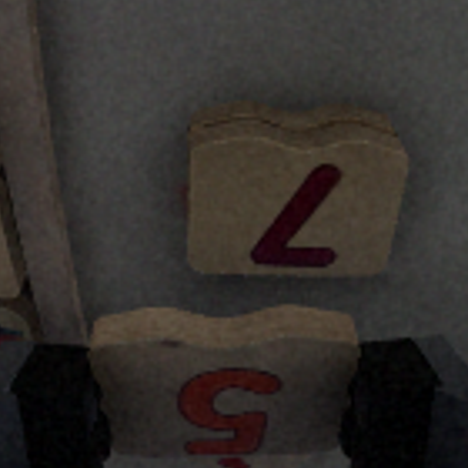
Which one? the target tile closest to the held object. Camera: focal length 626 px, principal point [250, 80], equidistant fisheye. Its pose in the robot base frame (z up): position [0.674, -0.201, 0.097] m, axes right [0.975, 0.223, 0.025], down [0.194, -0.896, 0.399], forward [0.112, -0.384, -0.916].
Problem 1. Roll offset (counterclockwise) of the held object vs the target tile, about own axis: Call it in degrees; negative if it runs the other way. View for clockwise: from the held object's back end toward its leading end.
2.8

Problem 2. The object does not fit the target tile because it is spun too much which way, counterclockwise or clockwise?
counterclockwise
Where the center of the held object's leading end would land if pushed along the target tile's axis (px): [225, 267]

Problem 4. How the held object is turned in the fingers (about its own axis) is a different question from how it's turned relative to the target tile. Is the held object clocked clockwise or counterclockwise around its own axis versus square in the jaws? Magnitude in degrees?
Counterclockwise, 0.4°
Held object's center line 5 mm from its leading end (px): [225, 400]
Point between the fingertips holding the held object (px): [224, 384]

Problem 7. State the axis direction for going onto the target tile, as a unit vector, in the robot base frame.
[0.00, 0.00, -1.00]

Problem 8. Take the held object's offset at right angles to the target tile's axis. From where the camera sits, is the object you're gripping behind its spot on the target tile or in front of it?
Behind

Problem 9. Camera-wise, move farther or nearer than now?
Nearer

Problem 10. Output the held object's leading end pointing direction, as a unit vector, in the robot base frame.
[-0.02, -0.02, -1.00]

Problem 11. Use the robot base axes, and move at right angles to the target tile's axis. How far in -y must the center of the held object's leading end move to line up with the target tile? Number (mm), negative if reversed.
-14.1
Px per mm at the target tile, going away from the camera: 4.9

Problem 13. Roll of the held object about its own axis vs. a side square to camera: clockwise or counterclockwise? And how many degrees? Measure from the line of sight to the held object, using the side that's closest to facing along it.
Clockwise, 0.2°
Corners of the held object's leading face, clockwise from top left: [89, 304], [356, 300], [335, 423], [115, 427]
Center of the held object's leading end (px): [224, 374]
